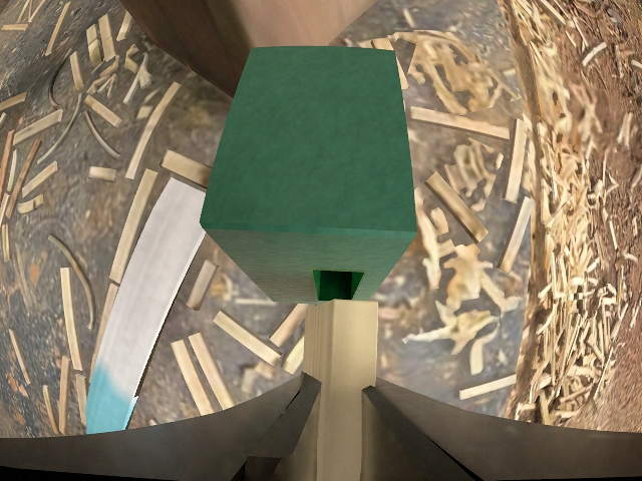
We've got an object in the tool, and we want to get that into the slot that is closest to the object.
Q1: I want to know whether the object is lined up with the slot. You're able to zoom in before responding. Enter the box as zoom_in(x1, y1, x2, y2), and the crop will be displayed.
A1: zoom_in(160, 131, 510, 481)
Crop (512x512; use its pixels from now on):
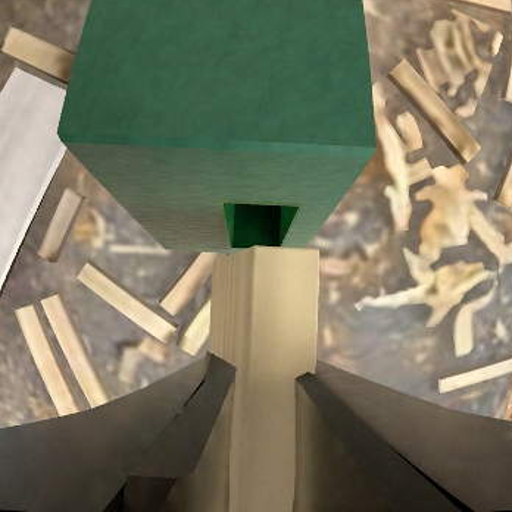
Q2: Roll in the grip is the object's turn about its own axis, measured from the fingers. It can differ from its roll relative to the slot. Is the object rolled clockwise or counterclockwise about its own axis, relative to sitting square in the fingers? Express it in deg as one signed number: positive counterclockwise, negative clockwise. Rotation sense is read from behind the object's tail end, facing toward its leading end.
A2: -13
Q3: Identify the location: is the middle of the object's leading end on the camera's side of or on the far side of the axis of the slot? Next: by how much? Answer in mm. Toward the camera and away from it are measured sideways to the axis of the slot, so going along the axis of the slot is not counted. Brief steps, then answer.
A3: Leading end at (255, 255), slot at (257, 231)
Gap along the axis ≈ 3.6 mm
Pushed straight in, it lands at (256, 231)
Its miss has a component of 0.3 px towards the camera
Scale that way ≈ 1.38 px/mm
Offset = 0.3 / 1.38 = 0.2 mm
So: 0.2 mm to the camera's side
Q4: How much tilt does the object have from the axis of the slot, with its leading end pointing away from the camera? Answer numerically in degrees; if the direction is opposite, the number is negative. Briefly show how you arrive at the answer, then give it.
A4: If it were straight, the object would be seen about 81° from end-on
It's seen about 86° from end-on
Its tail end leans 86 - 81 = 5° away from the camera, so its leading end points towards the camera
So: -5
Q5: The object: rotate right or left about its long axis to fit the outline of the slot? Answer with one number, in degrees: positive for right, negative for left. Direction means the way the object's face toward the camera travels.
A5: -13
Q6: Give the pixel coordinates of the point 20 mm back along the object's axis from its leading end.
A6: (249, 391)
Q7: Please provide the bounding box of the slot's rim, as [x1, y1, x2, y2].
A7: [223, 202, 299, 250]
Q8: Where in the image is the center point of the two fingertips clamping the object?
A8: (258, 352)
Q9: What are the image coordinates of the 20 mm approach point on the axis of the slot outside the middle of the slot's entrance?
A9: (249, 368)
